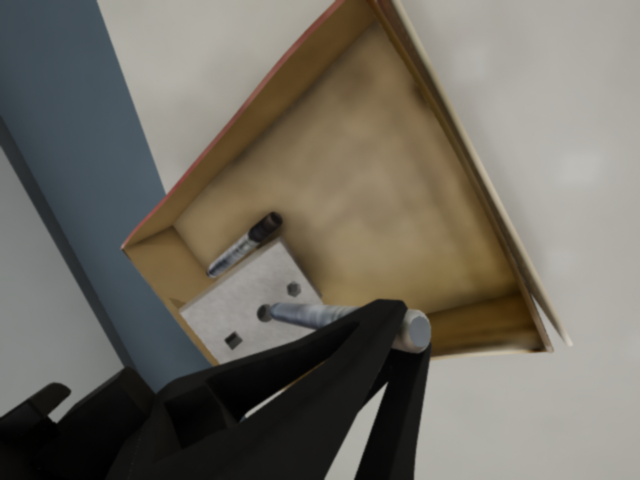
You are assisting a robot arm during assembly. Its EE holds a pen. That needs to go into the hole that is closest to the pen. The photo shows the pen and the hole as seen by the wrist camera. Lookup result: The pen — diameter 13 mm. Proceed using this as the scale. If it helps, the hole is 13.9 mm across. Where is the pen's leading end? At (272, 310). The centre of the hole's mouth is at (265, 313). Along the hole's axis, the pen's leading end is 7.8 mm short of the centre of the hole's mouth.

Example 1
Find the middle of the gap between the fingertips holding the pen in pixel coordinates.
(405, 319)

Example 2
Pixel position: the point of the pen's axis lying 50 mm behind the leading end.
(297, 314)

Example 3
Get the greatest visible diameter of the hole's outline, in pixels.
19 px

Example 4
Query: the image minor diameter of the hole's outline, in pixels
17 px

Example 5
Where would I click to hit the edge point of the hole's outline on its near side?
(257, 311)

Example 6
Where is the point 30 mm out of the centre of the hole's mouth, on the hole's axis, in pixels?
(278, 316)

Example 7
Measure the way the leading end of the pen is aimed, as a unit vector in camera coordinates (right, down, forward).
[-0.46, 0.17, 0.87]

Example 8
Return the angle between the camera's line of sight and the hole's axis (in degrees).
17°

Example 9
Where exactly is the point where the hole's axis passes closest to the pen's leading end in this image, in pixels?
(268, 314)

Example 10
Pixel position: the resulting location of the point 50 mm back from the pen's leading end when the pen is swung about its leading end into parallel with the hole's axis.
(296, 316)

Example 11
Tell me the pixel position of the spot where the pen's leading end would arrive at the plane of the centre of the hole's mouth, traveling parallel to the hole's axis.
(269, 310)

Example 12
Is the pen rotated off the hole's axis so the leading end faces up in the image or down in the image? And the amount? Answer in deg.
down, 2°

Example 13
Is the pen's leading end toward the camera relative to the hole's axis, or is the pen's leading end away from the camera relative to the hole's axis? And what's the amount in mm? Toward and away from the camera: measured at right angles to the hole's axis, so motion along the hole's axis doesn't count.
away, 2.0 mm

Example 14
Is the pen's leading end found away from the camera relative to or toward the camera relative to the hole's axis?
away

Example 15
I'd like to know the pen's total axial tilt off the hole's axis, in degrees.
2°
